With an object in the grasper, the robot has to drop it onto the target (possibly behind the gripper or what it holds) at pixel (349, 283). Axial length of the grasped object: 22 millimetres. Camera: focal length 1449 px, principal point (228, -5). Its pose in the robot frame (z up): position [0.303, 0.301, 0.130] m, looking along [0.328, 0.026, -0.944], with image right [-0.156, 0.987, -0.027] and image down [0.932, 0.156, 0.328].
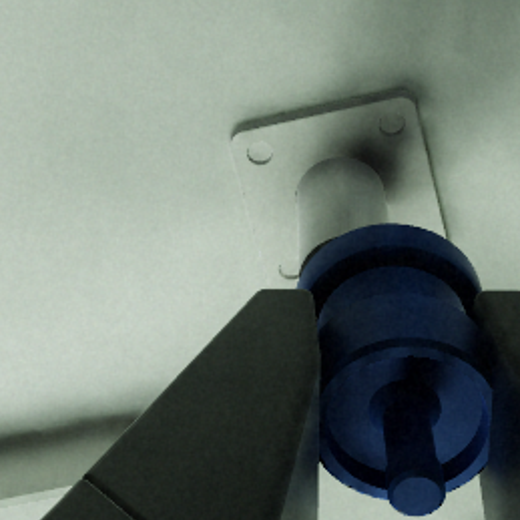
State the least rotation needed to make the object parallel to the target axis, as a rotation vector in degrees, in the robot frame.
[0, -1, 0]
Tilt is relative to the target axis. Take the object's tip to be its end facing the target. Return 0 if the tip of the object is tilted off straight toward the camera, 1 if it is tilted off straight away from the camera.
0
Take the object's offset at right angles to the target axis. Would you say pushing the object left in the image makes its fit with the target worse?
No
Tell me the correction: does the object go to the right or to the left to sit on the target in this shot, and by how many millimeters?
To the left, 2.9 millimeters
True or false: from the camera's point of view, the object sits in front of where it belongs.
True
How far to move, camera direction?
1.8 mm away from the camera.
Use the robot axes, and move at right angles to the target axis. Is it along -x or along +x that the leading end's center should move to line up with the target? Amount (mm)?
+x, 2.6 mm
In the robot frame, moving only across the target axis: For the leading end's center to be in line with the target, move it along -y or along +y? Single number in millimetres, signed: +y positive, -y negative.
-2.2
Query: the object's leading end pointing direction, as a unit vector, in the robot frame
[-0.03, -0.01, -1.00]
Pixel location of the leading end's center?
(387, 302)
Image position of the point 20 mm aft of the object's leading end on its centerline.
(411, 470)
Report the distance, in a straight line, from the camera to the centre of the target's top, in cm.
12.3 cm
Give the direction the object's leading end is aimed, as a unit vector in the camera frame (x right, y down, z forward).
[0.02, -0.35, 0.94]
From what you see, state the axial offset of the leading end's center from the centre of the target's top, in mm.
6.5 mm
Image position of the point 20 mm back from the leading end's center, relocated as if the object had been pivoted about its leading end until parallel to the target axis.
(411, 463)
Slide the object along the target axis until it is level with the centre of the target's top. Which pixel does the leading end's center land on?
(381, 260)
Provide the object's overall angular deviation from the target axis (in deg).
2°
